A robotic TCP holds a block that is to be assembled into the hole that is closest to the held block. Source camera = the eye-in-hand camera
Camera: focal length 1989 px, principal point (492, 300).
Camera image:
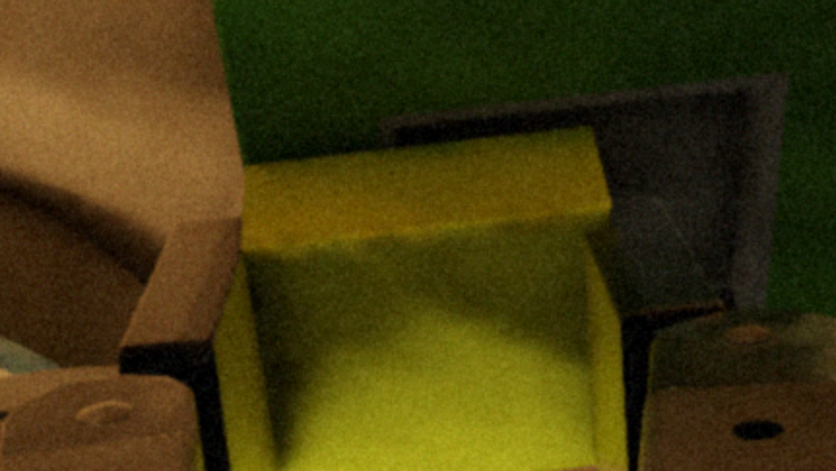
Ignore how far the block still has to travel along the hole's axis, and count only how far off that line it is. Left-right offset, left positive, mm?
14 mm
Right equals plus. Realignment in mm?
14 mm
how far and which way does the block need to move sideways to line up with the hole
14 mm right
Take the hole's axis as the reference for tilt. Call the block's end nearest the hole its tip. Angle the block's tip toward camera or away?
toward
